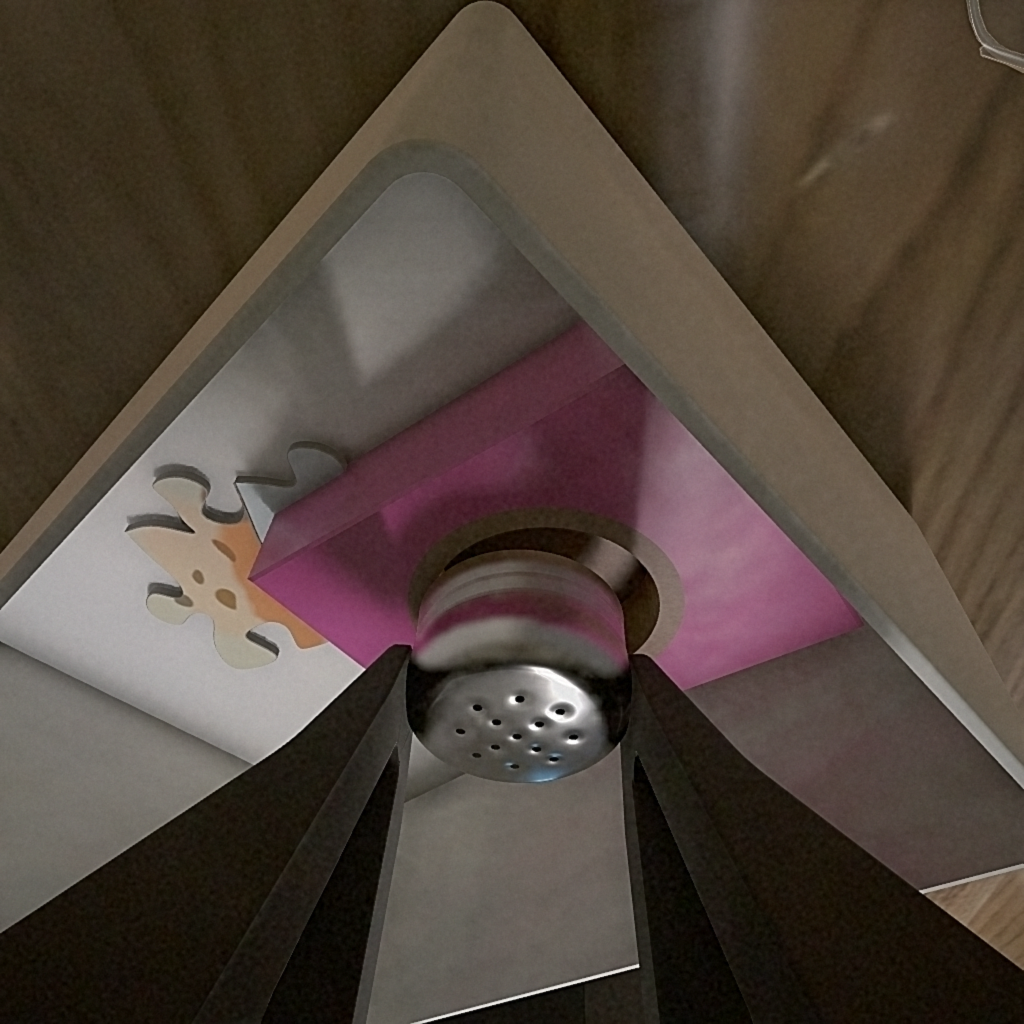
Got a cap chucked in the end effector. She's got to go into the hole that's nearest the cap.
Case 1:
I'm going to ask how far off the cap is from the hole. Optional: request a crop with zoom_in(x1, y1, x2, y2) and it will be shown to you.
zoom_in(250, 410, 690, 850)
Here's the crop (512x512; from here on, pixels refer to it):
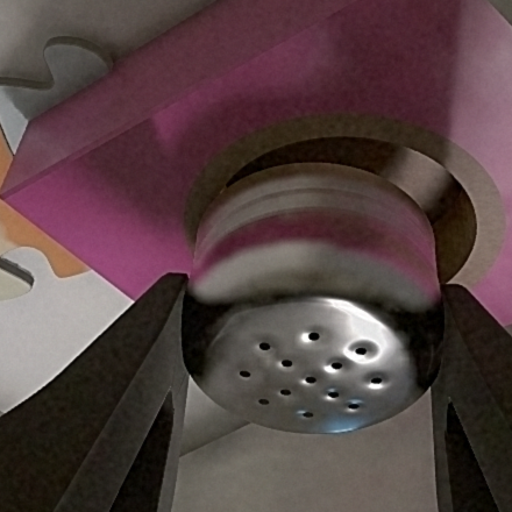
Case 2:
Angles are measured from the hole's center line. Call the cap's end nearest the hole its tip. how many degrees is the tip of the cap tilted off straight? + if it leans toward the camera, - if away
-2°
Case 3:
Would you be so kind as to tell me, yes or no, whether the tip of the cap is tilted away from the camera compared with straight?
Yes
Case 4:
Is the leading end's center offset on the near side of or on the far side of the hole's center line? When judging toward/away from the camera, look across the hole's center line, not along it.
Far side
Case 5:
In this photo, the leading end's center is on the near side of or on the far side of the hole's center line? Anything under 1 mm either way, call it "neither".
Far side
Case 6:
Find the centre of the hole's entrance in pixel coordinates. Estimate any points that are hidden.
(343, 234)
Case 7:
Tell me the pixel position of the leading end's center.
(315, 250)
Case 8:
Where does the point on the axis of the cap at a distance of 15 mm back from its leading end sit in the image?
(312, 338)
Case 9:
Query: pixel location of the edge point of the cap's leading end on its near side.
(315, 161)
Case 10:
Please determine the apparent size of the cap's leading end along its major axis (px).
237
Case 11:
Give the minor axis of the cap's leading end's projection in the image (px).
164
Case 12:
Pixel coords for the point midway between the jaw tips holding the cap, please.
(312, 314)
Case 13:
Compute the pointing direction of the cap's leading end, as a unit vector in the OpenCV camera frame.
[0.03, -0.62, 0.78]
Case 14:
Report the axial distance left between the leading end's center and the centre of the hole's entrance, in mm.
1.5
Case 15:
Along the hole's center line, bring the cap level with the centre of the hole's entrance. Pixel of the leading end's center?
(315, 242)
